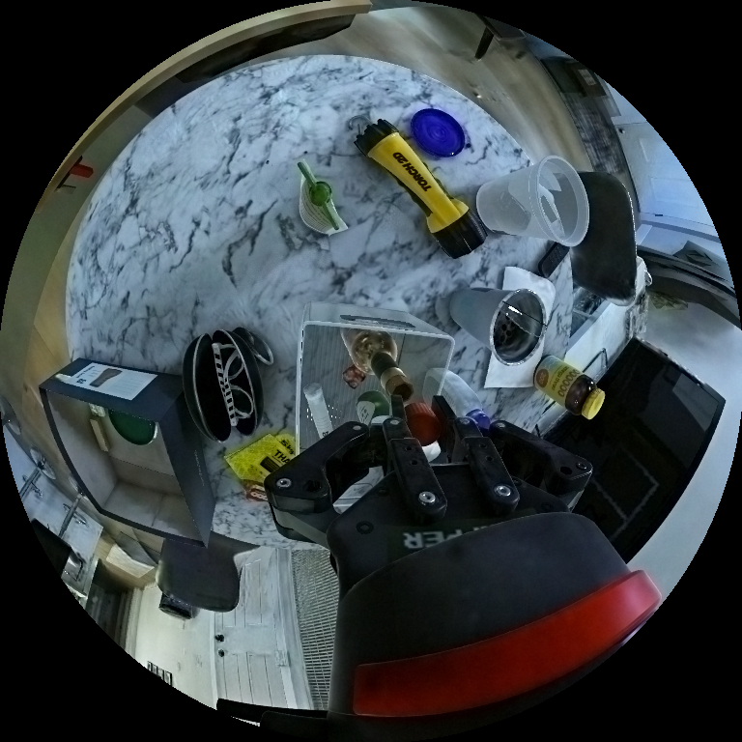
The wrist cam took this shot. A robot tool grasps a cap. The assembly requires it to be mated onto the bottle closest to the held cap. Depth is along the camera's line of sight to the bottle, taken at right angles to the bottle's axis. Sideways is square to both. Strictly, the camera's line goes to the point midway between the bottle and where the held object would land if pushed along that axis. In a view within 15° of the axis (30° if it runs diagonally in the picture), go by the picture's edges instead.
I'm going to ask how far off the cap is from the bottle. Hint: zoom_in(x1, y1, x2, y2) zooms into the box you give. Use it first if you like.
zoom_in(340, 360, 440, 460)
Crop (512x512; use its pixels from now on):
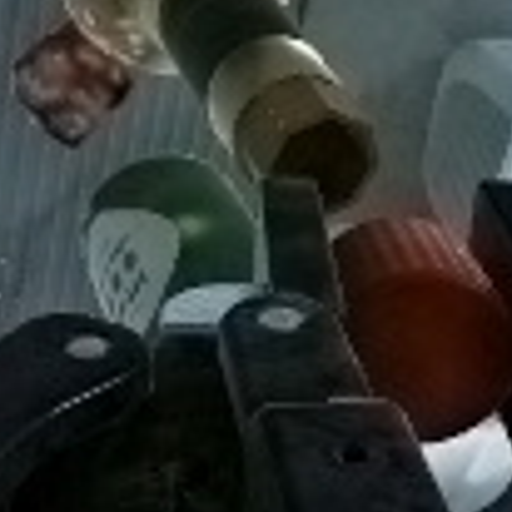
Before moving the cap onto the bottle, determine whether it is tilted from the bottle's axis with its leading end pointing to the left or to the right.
right
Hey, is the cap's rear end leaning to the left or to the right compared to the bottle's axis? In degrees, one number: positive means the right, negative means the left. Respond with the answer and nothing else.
-5
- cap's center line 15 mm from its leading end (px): [415, 352]
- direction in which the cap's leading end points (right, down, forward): [-0.01, -0.25, 0.97]
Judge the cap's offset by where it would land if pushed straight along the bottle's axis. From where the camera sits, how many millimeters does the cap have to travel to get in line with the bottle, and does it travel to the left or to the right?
1.6 mm, to the right
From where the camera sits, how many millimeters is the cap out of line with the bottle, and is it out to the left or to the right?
1.6 mm, to the left
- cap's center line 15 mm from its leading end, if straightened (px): [439, 369]
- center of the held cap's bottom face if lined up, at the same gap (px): [404, 291]
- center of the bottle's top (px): [320, 167]
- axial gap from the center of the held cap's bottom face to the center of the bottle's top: 32.1 mm
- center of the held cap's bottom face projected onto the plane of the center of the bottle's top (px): [311, 173]
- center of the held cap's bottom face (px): [393, 298]
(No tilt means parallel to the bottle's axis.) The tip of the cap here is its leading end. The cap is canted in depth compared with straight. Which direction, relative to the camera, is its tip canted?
Away from the camera
